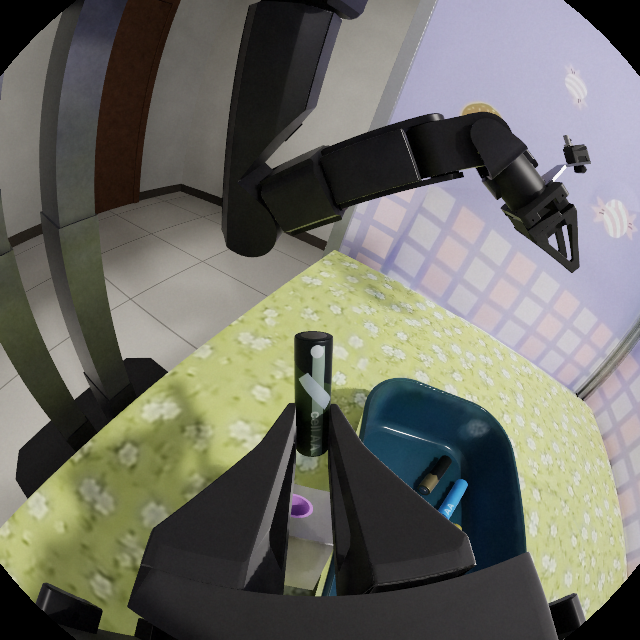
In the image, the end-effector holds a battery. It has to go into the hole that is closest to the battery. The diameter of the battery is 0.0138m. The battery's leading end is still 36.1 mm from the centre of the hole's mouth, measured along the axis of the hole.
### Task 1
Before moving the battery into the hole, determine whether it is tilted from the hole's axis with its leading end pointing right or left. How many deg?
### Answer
Right, 12°
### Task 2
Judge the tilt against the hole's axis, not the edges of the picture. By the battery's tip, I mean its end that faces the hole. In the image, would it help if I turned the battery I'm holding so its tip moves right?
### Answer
No
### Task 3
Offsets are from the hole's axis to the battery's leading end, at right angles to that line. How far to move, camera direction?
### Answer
5.5 mm away from the camera.
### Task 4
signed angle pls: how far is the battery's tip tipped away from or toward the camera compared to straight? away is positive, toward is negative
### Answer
+14°
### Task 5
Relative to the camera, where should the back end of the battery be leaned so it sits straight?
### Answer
Away from the camera
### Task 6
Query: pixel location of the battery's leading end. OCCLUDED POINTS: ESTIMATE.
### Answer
(312, 449)
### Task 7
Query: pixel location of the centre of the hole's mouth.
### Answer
(293, 505)
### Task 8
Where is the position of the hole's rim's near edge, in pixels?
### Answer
(290, 514)
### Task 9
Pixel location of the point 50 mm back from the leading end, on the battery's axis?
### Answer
(313, 336)
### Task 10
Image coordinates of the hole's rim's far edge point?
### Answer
(296, 496)
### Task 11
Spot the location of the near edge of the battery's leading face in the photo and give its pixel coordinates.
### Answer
(310, 459)
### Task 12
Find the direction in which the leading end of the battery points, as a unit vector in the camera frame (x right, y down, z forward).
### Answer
[-0.02, 0.98, 0.21]
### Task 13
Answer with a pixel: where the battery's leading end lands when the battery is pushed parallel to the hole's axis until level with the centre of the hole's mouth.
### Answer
(293, 511)
